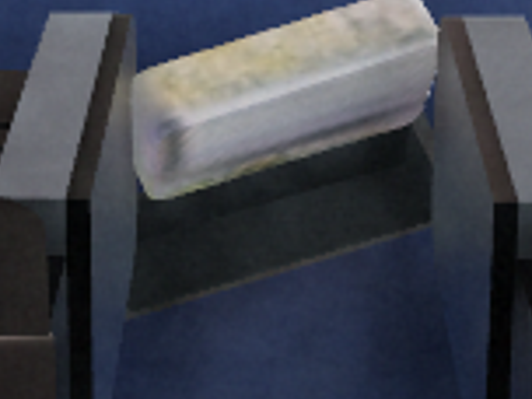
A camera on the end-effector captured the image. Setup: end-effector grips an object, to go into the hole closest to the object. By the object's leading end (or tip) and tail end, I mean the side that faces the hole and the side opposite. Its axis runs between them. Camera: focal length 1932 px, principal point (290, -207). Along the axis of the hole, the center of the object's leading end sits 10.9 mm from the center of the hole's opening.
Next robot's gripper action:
Roll the object 3 degrees clockwise, as seen from its tail end. Then slide it straight in.

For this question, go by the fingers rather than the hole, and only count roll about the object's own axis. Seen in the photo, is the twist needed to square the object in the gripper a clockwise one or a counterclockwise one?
It's a clockwise twist.

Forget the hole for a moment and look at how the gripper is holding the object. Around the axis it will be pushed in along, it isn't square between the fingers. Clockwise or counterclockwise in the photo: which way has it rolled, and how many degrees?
counterclockwise, 24 degrees

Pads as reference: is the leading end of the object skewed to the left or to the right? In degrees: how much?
1 degree left

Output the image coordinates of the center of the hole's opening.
(274, 213)

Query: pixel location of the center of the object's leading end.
(279, 139)

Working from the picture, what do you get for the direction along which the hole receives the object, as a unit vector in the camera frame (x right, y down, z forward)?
[-0.04, 0.72, 0.69]

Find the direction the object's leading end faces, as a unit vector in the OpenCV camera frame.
[-0.04, 0.72, 0.69]

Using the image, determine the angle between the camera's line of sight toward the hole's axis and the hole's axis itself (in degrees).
34

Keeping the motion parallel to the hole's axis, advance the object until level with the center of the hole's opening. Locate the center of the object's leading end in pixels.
(274, 212)

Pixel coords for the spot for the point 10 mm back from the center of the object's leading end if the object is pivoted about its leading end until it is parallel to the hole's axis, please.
(283, 66)
